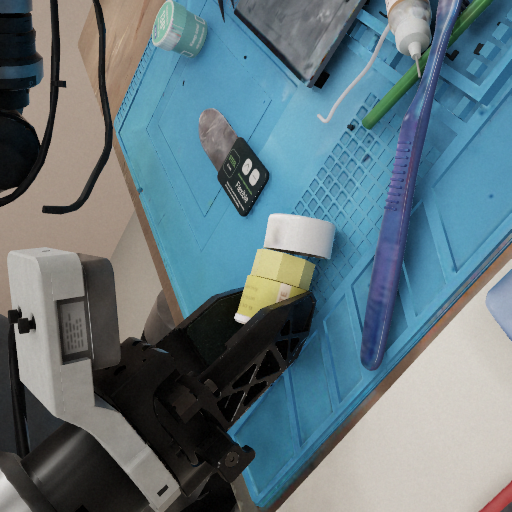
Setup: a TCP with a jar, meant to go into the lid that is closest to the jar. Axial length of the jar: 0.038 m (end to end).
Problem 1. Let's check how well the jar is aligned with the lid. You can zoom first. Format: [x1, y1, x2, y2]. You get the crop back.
[200, 170, 360, 330]
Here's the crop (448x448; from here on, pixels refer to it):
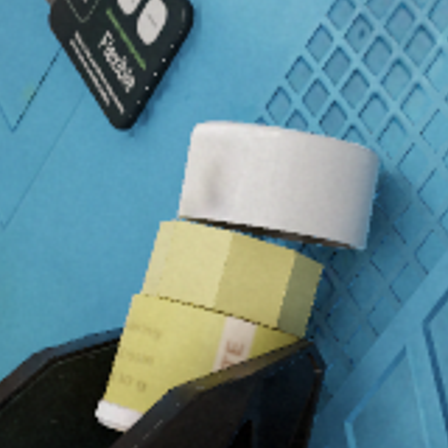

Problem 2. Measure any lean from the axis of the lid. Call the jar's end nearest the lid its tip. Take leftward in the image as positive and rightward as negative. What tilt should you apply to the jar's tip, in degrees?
6°

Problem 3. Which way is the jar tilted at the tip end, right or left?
Right

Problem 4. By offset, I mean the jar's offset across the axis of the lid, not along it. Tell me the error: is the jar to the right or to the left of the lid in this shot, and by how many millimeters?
To the left, 5.0 millimeters

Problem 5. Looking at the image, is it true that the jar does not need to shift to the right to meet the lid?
No

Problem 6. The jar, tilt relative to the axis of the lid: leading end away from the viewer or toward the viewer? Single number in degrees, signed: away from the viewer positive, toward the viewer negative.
4

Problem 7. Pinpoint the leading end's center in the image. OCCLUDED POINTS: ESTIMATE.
(241, 243)

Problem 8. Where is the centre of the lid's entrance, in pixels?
(271, 233)

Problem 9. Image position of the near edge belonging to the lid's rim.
(272, 228)

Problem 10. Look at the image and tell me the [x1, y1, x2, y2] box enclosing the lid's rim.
[184, 217, 357, 248]

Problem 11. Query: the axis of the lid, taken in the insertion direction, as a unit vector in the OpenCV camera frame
[0.17, -0.98, 0.03]

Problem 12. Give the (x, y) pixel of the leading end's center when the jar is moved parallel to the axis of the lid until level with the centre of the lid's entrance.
(243, 228)

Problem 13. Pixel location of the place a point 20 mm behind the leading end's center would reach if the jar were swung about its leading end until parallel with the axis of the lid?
(222, 351)
